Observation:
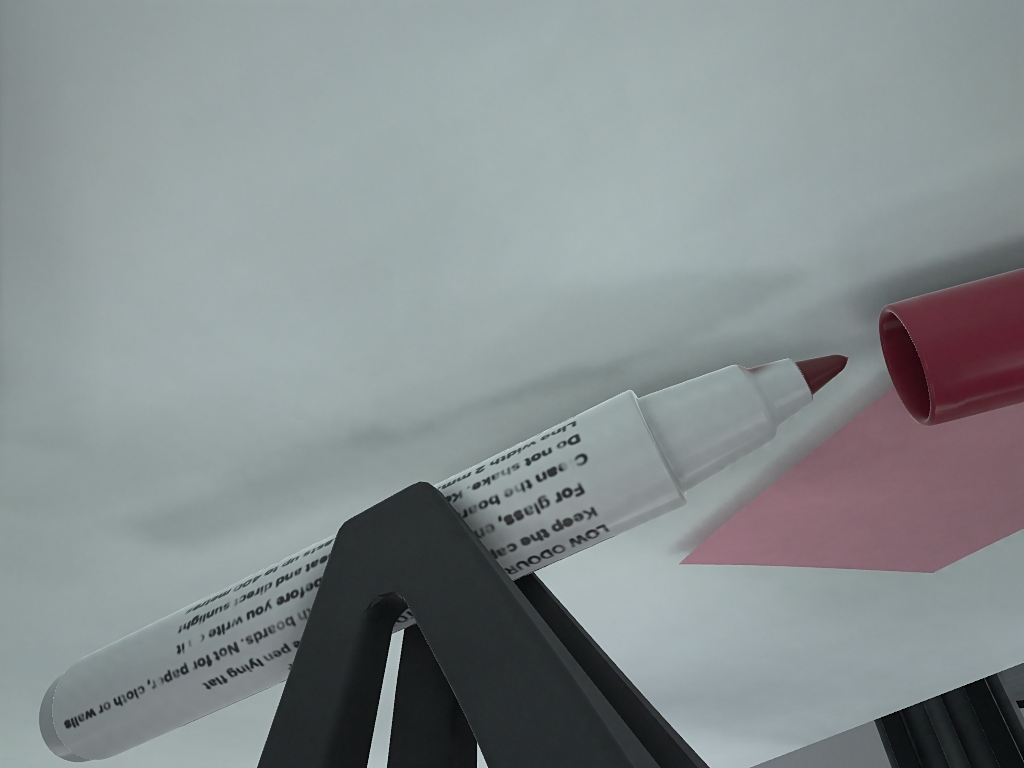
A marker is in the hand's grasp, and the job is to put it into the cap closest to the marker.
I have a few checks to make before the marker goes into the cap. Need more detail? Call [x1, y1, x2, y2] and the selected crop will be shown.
[570, 160, 990, 580]
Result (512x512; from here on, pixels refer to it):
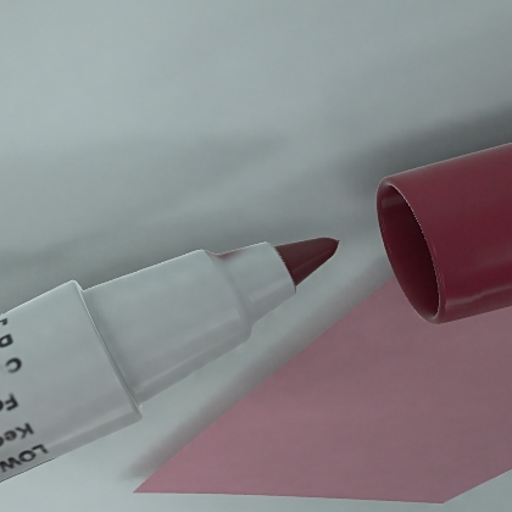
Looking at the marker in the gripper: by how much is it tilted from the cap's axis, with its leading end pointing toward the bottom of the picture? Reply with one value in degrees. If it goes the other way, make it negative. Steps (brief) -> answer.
Leading end at (339, 240)
30 mm back along its center line: (67, 367)
If it were straight, that would be at (50, 320)
The difference has a component of 50.0 px toward the bottom of the picture
At about 9.25 px/mm, that's 50.0 / 9.25 = 5.4 mm
Its rear end leans asin(5.4 / 30) = 10° that way, so its leading end points toward the top of the picture
Answer: -10
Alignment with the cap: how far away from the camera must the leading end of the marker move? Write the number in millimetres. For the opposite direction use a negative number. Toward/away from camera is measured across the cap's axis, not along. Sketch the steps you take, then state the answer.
Leading end at (339, 240), cap at (406, 251)
Gap along the axis ≈ 6.1 mm
Pushed straight in, it lands at (406, 222)
Its miss has a component of 9.3 px nearer to the camera
Scale that way ≈ 2.96 px/mm
Offset = 9.3 / 2.96 = 3.1 mm
Answer: 3.1
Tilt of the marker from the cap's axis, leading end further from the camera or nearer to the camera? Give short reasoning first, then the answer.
If it were straight, the marker would be seen about 79° from end-on
It's seen about 77° from end-on
Its rear end leans 79 - 77 = 2° nearer to the camera, so its leading end points further from the camera
Answer: Further
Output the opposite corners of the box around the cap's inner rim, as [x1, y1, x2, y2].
[378, 186, 437, 316]
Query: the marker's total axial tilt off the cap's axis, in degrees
11
